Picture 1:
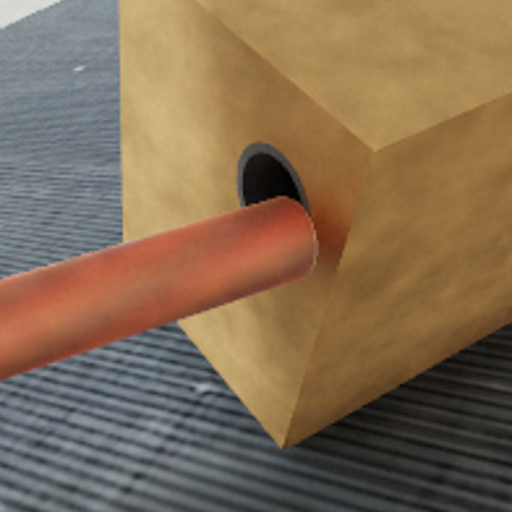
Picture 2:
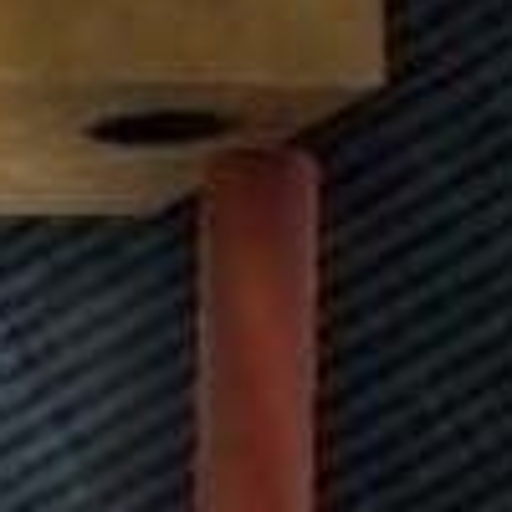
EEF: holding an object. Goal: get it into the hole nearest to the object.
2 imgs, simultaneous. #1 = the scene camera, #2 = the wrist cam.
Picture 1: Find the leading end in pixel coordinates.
[293, 237]
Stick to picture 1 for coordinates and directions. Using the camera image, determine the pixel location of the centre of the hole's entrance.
[271, 202]
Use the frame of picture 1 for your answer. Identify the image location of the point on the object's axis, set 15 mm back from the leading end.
[159, 279]
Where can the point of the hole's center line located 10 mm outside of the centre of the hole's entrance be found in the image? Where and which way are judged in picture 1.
[193, 236]
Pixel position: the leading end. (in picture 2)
[259, 161]
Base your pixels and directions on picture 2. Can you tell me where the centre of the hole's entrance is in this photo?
[163, 129]
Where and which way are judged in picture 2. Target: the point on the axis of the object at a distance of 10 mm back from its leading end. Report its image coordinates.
[257, 295]
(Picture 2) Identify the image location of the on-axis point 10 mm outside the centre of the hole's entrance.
[169, 264]
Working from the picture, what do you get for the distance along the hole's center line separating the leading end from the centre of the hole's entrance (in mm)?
3
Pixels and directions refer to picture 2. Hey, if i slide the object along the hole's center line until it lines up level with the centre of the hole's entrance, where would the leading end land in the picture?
[257, 124]
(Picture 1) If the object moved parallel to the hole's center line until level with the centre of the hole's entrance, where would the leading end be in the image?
[314, 227]
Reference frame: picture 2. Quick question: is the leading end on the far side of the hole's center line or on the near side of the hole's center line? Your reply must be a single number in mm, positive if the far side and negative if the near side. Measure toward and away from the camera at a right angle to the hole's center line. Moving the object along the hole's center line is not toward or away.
1
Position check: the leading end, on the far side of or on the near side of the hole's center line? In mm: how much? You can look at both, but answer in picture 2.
1 mm to the far side
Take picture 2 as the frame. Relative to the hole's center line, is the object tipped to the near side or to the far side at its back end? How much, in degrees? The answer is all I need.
4.7° to the near side
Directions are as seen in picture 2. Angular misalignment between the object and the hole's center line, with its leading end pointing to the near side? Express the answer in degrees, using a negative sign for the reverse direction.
-4.7
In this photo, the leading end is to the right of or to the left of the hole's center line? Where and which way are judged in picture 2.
Right
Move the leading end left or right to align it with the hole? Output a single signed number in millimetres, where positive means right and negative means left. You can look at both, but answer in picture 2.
-7
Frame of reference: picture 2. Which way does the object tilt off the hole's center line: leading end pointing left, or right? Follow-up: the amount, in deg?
3.9° right
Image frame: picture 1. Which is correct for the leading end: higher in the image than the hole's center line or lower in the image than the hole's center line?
Lower
